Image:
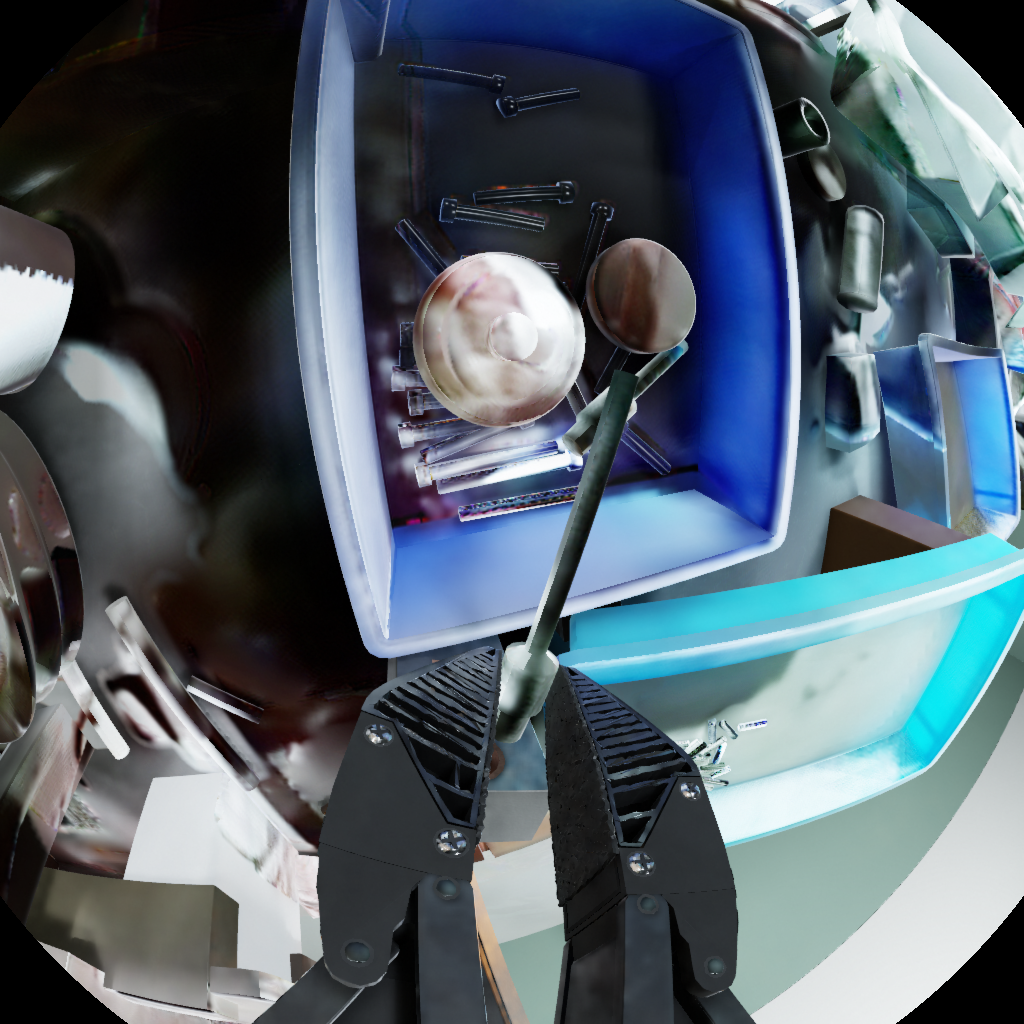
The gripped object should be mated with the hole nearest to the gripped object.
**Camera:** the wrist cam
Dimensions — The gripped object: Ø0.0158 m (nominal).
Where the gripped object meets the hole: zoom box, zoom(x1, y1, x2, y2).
zoom(360, 590, 600, 830)
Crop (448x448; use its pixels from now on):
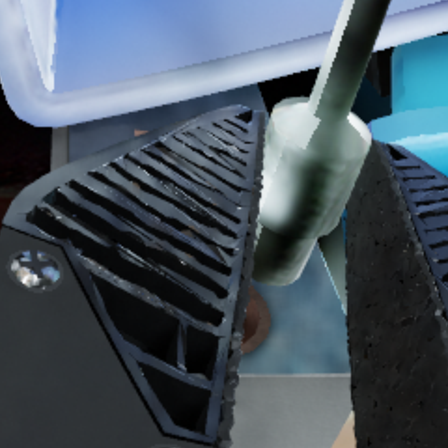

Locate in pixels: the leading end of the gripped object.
(269, 263)

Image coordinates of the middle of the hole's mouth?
(204, 308)

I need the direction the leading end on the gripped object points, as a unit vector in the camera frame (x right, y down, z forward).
[-0.27, 0.93, 0.25]

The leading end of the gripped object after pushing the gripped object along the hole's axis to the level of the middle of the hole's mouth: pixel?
(257, 294)

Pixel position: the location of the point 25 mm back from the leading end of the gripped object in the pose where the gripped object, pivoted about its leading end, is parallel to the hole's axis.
(310, 148)

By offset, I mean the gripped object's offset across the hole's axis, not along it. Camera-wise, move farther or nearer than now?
Nearer

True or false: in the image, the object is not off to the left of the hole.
True

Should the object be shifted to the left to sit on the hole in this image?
Yes

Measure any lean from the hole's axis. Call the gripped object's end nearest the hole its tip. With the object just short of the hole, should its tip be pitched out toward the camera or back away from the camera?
Out toward the camera

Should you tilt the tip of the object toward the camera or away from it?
toward
